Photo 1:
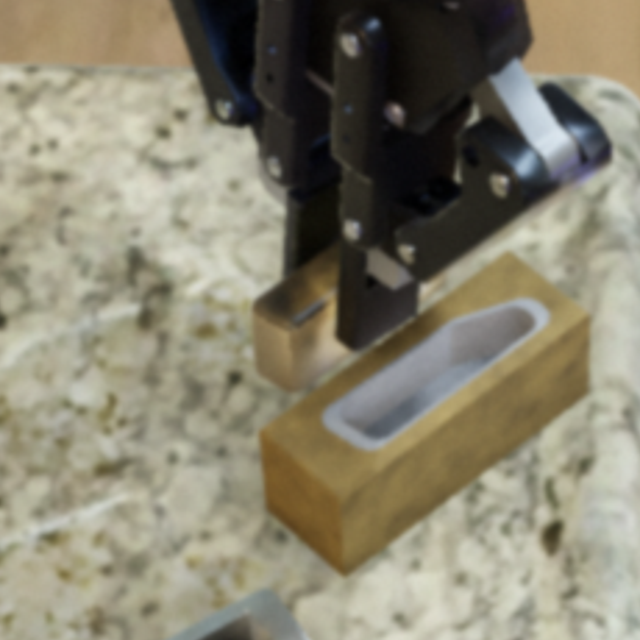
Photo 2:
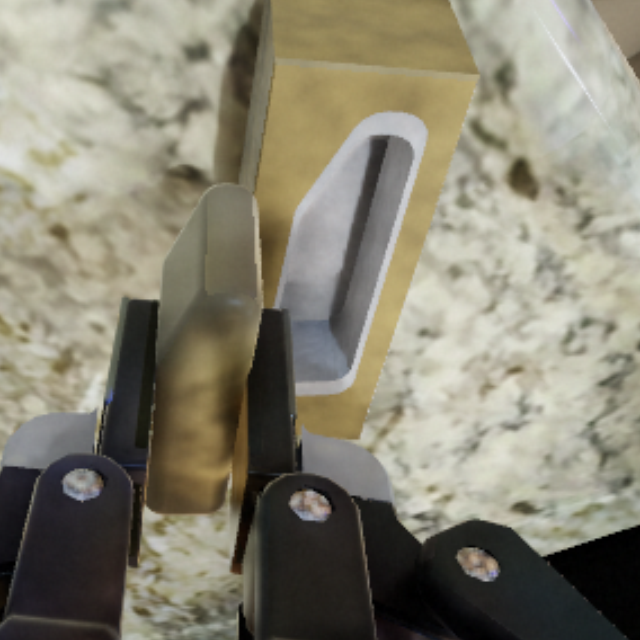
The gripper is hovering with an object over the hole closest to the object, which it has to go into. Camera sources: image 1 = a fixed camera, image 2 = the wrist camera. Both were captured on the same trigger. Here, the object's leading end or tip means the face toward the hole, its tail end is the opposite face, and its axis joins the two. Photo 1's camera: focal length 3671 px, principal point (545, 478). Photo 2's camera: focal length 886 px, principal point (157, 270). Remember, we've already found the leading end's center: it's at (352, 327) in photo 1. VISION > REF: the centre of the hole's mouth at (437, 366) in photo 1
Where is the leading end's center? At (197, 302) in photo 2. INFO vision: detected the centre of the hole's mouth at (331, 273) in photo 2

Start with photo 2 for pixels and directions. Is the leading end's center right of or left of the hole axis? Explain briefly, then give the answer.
Leading end at (197, 302), hole at (331, 273)
Gap along the axis ≈ 1.9 mm
Pushed straight in, it lands at (198, 295)
Its miss has a component of 134.3 px left
Scale that way ≈ 5.84 px/mm
Offset = 134.3 / 5.84 = 23.0 mm
Answer: left
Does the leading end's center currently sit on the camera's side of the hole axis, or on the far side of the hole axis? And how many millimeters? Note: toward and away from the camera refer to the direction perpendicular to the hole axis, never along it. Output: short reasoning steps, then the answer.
Photo 2: leading end at (197, 302), hole at (331, 273)
Photo 1: leading end at (352, 327), hole at (437, 366)
Let g be the gap along the axis, d the offset away from photo 2's camera, and s the offset to the right in photo 2
s ≈ -23.0 mm
In photo 2 it looks 2.4 mm out along the axis: 0.66 g + 0.74 d + 0.08 s = 2.4
In photo 1 it looks 10.1 mm out along the axis: 0.63 g - 0.6 d - 0.5 s = 10.1
Solving: g = 1.7 mm, d = 4.2 mm
Answer: far side, 4.2 mm
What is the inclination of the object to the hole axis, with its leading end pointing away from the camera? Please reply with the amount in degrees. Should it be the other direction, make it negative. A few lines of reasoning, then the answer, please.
If it were straight, the object would be seen about 43° from end-on
It's seen about 44° from end-on
Its tail end leans 44 - 43 = 1° away from the camera, so its leading end points towards the camera
Answer: -1
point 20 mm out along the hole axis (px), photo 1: (435, 313)
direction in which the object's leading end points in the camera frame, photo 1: [0.00, 0.59, 0.80]
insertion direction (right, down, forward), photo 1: [-0.01, 0.60, 0.80]
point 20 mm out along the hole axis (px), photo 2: (342, 360)
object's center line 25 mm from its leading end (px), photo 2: (191, 415)
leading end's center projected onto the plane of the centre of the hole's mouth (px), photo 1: (352, 332)
